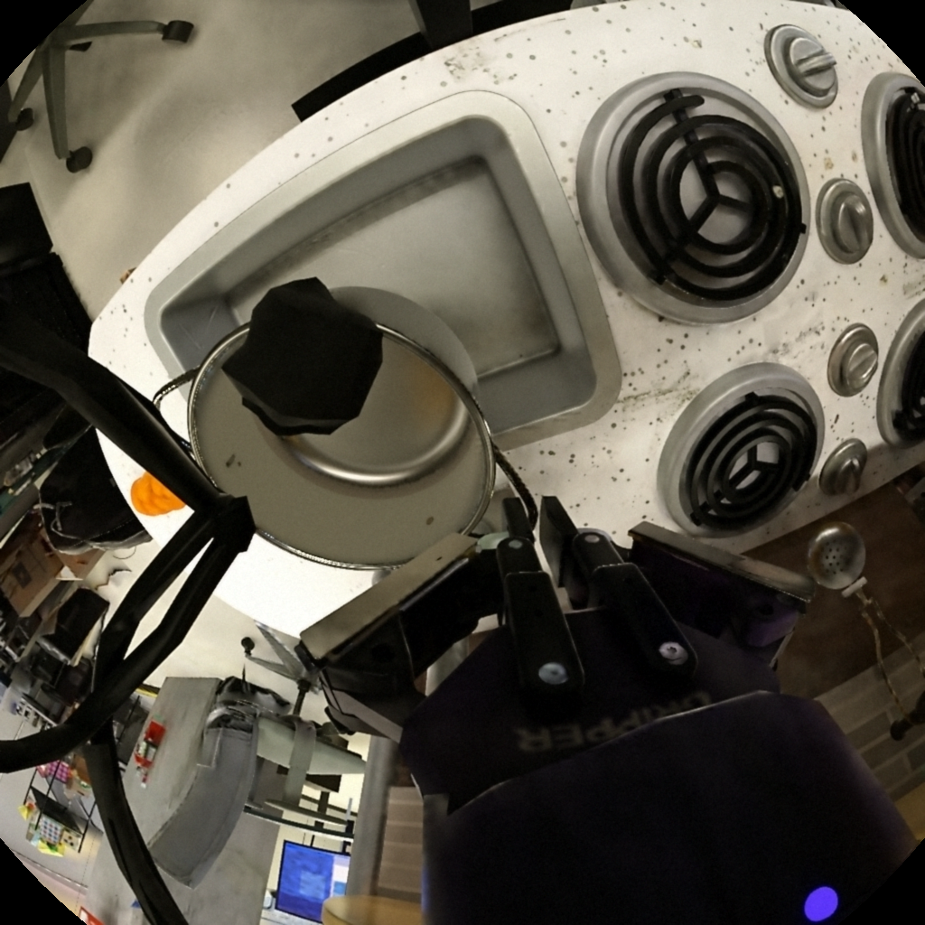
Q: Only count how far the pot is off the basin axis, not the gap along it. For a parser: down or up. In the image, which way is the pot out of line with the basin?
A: down

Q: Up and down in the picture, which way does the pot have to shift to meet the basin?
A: Up

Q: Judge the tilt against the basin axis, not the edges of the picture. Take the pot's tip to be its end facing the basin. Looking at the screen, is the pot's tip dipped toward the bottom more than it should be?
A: No

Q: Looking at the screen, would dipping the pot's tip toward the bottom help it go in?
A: Yes

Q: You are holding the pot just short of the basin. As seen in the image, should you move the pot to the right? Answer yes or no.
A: No

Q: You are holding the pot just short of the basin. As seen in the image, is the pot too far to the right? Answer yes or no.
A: Yes

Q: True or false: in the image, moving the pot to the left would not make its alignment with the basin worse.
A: True
